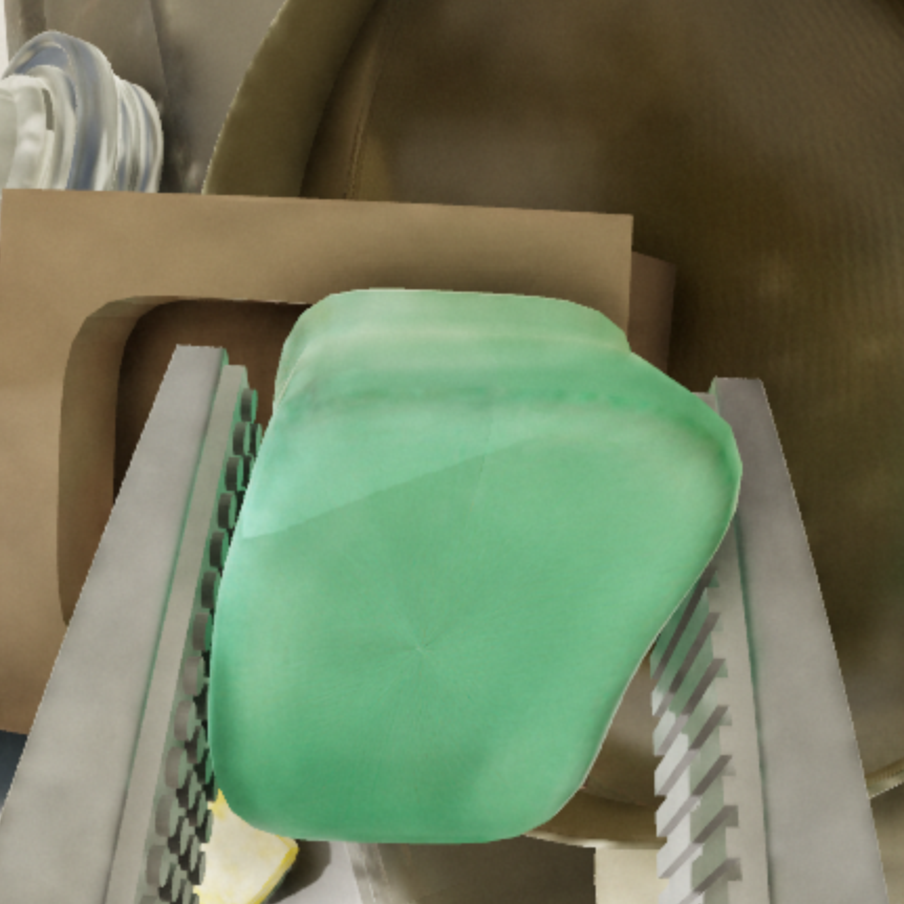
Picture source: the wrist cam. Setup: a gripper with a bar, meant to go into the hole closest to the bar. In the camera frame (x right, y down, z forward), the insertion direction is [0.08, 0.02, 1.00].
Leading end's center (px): [448, 495]

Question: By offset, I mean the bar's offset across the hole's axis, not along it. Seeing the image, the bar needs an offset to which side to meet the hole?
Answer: The left

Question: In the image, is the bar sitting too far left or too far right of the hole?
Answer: Right
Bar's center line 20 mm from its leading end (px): [450, 552]
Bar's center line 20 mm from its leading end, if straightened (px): [448, 529]
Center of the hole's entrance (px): [218, 496]

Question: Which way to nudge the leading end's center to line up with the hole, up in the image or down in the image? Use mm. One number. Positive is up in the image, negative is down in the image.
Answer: -1

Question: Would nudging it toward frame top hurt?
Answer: Yes
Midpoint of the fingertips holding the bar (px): [463, 452]
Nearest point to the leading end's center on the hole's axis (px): [212, 501]
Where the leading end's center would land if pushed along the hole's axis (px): [449, 490]
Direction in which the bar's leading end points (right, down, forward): [0.07, -0.09, 0.99]
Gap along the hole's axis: 4 mm

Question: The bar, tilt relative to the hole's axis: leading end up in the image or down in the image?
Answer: Up

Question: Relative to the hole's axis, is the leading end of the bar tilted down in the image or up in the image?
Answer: Up
